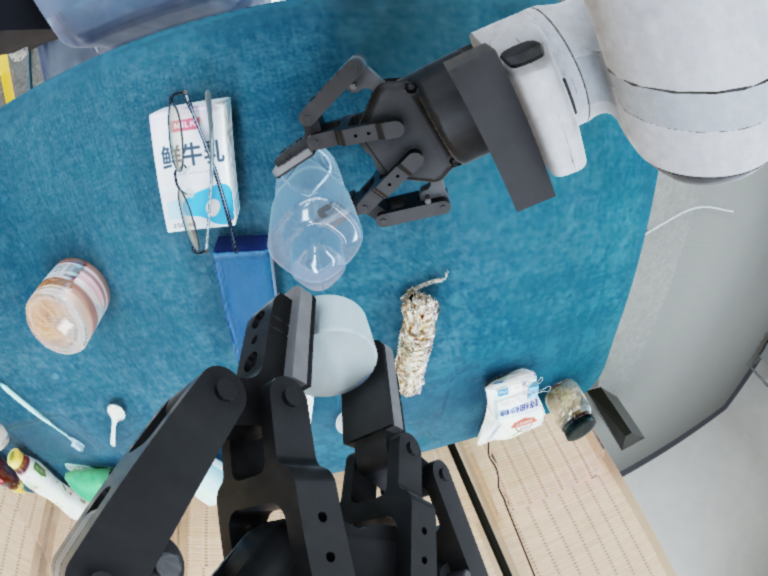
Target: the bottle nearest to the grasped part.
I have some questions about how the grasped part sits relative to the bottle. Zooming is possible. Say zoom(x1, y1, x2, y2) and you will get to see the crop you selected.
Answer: zoom(200, 150, 450, 400)
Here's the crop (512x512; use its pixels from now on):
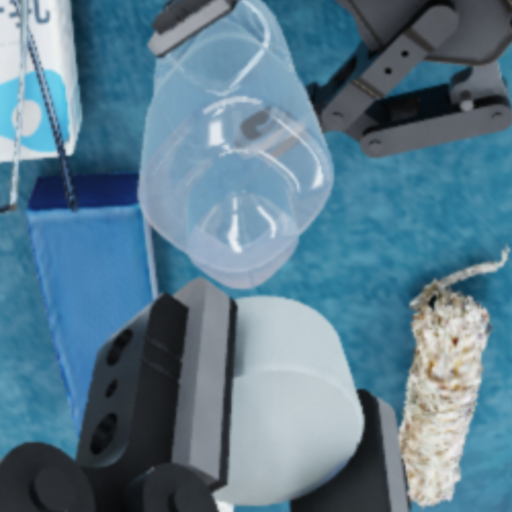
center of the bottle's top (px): (243, 242)
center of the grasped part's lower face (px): (253, 372)
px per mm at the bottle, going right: 4.0
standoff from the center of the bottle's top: 58.0 mm
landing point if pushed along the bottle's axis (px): (231, 217)
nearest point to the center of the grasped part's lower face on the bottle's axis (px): (268, 399)
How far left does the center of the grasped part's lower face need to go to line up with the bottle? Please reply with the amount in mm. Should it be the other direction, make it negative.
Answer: -2.0
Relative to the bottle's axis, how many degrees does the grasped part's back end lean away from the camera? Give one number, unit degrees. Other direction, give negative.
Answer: 0.8
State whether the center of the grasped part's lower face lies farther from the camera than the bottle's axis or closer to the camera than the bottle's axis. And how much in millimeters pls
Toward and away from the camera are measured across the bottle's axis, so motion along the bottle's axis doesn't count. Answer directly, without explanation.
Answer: closer, 7.5 mm
